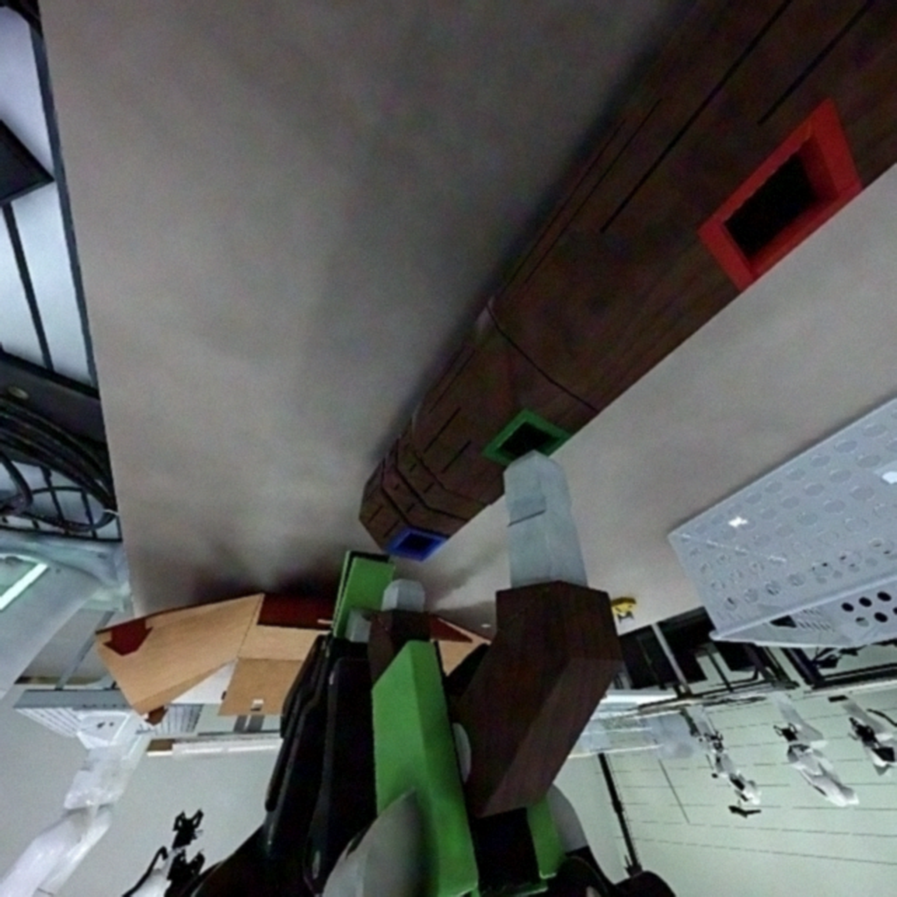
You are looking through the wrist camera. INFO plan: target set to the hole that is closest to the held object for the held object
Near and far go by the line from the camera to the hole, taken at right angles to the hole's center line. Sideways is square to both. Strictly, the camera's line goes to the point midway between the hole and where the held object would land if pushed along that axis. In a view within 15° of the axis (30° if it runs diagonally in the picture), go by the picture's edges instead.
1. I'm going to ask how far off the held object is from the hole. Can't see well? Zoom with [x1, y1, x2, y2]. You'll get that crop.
[430, 370, 700, 640]
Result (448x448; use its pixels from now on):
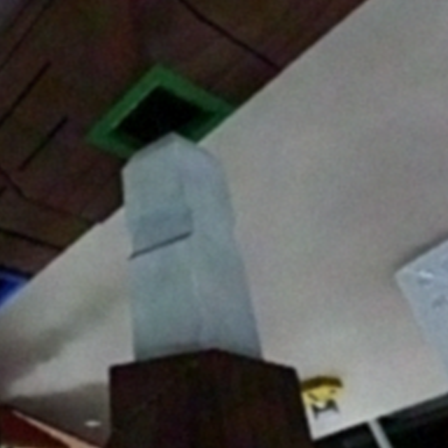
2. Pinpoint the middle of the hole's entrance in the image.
(159, 124)
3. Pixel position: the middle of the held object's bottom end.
(170, 150)
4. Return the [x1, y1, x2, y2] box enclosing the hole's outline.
[107, 85, 212, 158]
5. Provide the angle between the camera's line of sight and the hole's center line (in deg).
47 degrees
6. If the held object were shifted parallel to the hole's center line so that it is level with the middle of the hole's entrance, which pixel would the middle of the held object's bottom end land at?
(154, 110)
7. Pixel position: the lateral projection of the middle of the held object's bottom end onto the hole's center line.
(174, 164)
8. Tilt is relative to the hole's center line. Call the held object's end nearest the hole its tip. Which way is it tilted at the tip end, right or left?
right
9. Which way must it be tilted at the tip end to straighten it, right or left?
left
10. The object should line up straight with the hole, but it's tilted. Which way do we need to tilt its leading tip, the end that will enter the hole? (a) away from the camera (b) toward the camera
a
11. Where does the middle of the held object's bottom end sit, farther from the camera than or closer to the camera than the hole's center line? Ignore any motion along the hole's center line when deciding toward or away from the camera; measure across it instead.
closer
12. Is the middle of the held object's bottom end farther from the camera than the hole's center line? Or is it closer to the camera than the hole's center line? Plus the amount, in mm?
closer, 4.0 mm
